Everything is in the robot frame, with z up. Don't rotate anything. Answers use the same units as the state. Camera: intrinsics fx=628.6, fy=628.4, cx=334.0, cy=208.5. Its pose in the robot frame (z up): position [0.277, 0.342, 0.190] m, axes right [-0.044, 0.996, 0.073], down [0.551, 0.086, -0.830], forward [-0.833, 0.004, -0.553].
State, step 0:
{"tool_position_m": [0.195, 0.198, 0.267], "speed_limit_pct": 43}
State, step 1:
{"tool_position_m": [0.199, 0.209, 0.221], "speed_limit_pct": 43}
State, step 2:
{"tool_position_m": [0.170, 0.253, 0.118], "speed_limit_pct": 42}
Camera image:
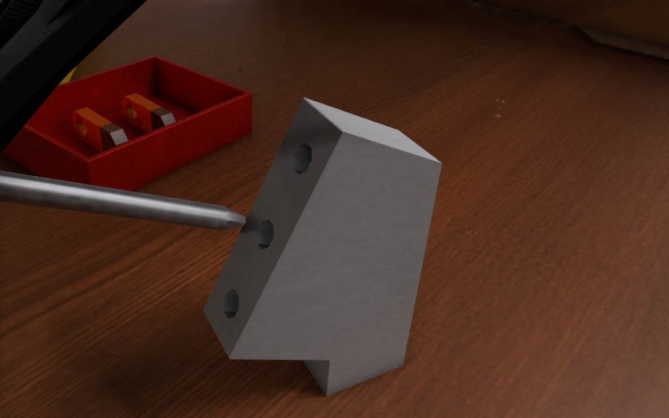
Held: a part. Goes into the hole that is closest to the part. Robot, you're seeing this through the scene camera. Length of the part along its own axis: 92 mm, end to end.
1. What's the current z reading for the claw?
0.118
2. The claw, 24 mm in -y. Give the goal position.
[0.170, 0.229, 0.118]
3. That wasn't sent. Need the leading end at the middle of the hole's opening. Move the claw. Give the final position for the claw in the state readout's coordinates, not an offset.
[0.161, 0.258, 0.107]
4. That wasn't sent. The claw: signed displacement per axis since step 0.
[-0.025, 0.055, -0.149]
